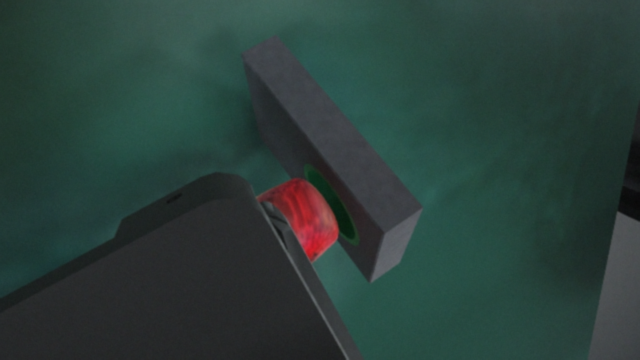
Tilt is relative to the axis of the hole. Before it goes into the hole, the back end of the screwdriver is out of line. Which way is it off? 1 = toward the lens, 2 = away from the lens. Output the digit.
1

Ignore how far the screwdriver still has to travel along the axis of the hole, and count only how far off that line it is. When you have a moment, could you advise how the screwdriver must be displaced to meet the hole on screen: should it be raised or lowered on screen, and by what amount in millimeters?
Lowered, 2 mm

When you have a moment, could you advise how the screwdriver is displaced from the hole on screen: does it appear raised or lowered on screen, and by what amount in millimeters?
Raised, 2 mm

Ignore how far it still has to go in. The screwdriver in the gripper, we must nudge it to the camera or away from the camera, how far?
Away from the camera, 15 mm.
